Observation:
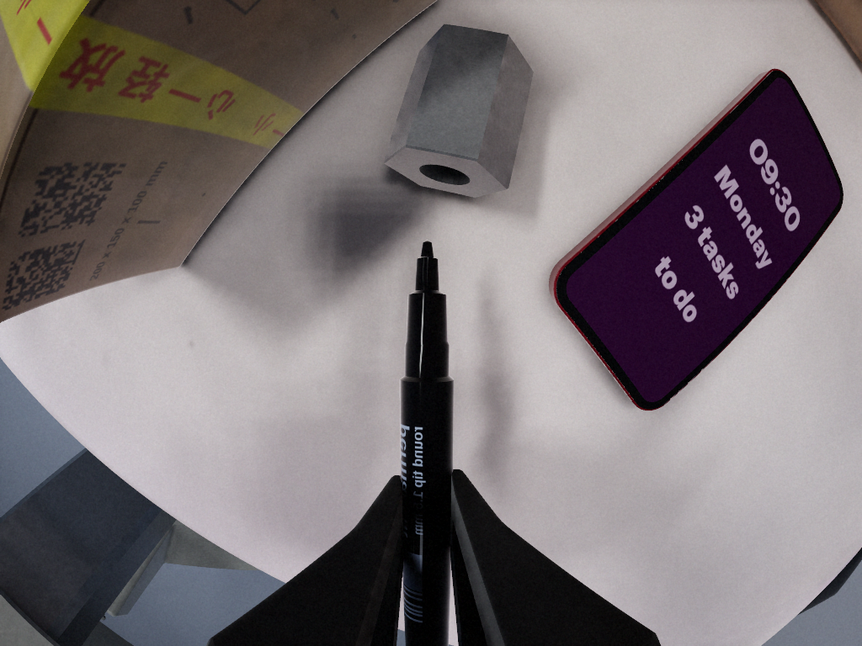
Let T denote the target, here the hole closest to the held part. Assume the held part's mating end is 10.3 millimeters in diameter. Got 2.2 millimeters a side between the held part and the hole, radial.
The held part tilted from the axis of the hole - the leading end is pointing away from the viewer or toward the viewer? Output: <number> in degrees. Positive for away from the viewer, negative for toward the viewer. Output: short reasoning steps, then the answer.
If it were straight, the held part would be seen about 81° from end-on
It's seen about 76° from end-on
Its rear end leans 81 - 76 = 5° toward the viewer, so its leading end points away from the viewer
Answer: +5

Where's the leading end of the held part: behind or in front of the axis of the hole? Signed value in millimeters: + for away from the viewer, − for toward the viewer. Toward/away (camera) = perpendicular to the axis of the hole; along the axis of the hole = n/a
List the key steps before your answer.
Leading end at (427, 239), hole at (444, 175)
Gap along the axis ≈ 19.9 mm
Pushed straight in, it lands at (445, 171)
Its miss has a component of 4.1 px toward the viewer
Scale that way ≈ 1.14 px/mm
Offset = 4.1 / 1.14 = 3.6 mm
Answer: -3.6

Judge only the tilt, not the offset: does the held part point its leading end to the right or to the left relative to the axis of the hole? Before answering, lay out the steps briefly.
Leading end at (427, 239)
50 mm back along its center line: (426, 427)
If it were straight, that would be at (383, 418)
The difference has a component of 43.9 px to the right
At about 3.72 px/mm, that's 43.9 / 3.72 = 11.8 mm
Its rear end leans asin(11.8 / 50) = 14° that way, so its leading end points to the left
Answer: left

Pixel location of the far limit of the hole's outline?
(442, 182)

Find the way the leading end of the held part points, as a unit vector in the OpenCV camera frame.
[0.00, -1.00, 0.03]

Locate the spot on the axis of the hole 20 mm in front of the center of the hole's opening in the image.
(427, 241)

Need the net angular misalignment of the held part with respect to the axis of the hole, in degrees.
15°
